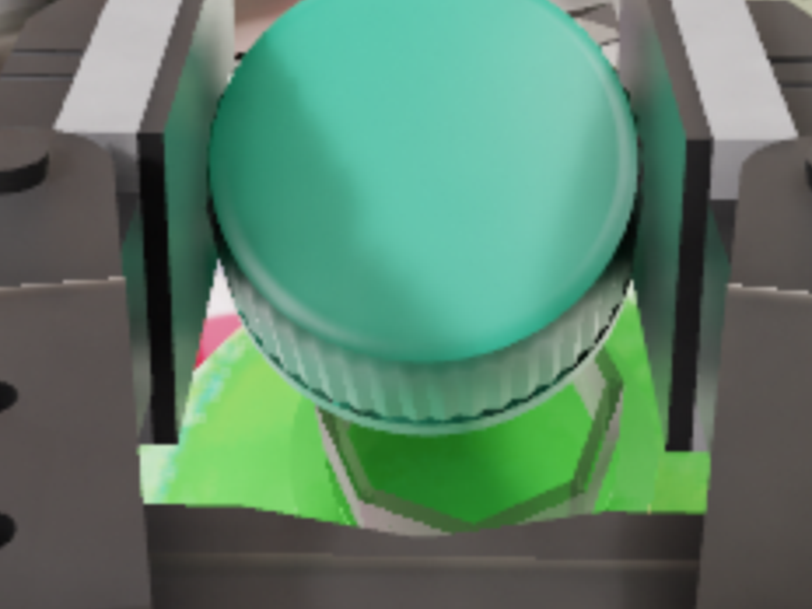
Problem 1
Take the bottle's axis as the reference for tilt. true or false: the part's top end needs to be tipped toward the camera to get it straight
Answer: false
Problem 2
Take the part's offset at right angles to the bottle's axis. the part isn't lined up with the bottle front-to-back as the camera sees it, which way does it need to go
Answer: forward, toward the camera
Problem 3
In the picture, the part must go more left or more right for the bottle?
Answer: More right
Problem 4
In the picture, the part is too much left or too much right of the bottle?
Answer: Too much left
